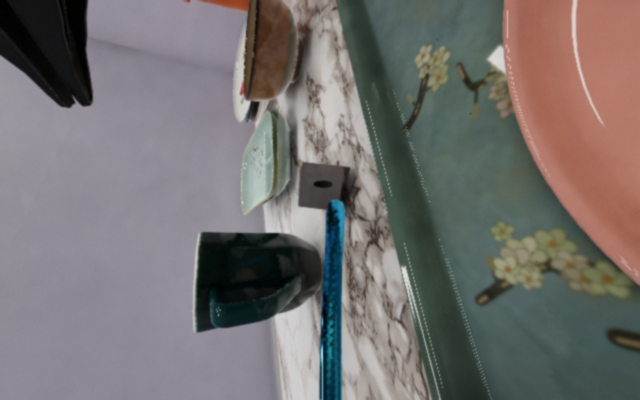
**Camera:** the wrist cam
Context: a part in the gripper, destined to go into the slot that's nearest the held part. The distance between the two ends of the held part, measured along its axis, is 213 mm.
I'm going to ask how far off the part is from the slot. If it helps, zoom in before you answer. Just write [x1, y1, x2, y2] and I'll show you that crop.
[280, 150, 380, 250]
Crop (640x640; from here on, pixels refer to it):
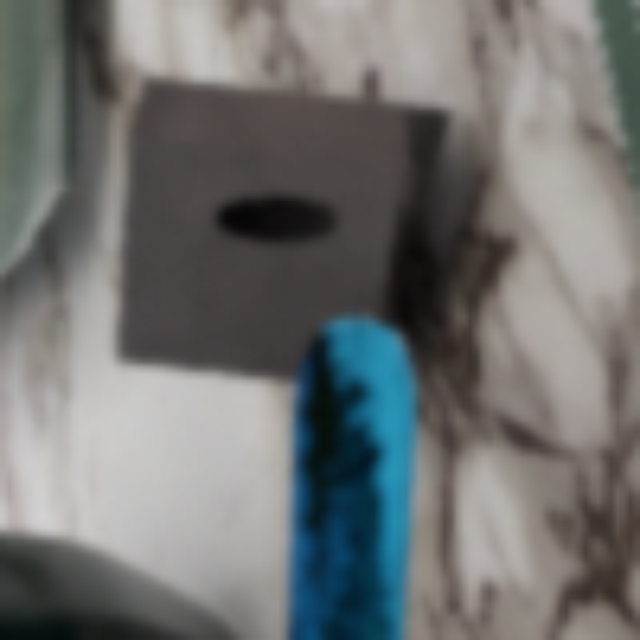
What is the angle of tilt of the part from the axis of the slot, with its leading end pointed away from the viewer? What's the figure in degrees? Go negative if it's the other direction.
-9
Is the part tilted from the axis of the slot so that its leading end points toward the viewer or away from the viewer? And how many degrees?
toward, 9°
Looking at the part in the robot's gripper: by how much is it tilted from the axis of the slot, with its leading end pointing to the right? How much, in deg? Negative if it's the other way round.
-1
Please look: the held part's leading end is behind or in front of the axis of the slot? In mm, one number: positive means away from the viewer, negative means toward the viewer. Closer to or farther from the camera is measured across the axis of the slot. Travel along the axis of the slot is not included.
-1.2
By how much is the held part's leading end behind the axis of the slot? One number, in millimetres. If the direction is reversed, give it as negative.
-1.2
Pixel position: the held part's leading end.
(357, 322)
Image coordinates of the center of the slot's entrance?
(277, 219)
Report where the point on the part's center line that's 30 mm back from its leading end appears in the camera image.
(356, 541)
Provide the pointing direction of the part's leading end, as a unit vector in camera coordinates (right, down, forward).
[0.06, -0.65, 0.76]
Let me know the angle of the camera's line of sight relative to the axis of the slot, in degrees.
28°
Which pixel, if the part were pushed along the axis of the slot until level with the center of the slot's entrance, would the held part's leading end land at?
(358, 215)
